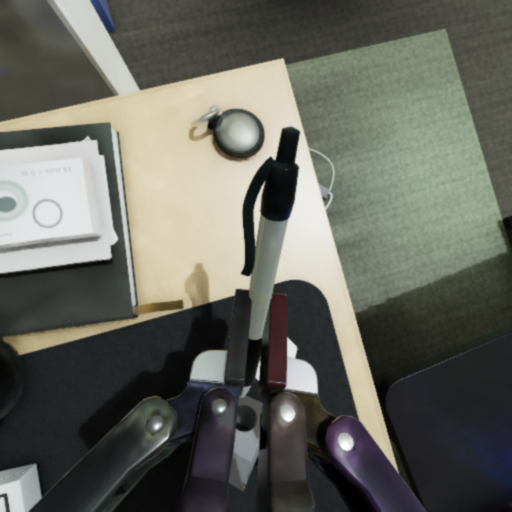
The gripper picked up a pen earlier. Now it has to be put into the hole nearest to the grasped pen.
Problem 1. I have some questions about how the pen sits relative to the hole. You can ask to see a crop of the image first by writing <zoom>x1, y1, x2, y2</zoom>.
<zoom>170, 330, 310, 470</zoom>
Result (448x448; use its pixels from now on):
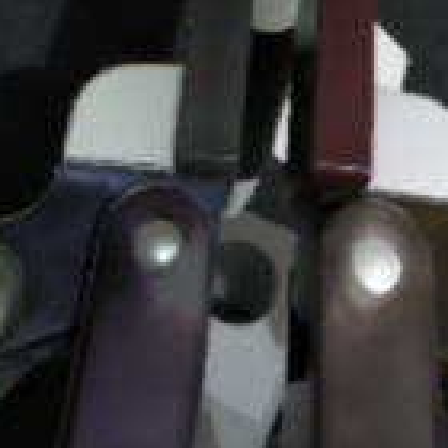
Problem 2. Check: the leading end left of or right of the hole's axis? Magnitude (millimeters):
4.0 mm left
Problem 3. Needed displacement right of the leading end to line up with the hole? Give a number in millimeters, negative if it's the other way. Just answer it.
4.0
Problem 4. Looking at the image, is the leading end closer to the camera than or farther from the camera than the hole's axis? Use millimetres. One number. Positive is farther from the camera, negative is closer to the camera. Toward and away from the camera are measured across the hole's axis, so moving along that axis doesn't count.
-3.4
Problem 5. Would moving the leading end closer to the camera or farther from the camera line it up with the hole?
Farther
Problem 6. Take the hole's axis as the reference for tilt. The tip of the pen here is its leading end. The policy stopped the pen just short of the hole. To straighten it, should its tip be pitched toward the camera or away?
Its tip should be pitched toward the camera.
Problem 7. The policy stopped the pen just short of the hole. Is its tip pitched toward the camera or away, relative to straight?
Its tip is pitched away from the camera.
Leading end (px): [230, 206]
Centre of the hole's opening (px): [237, 281]
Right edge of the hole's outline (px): [278, 291]
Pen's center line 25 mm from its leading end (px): [245, 125]
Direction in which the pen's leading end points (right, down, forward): [-0.13, 0.81, 0.57]
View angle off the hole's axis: 31°
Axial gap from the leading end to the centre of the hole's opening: 27.4 mm
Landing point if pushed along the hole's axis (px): [213, 293]
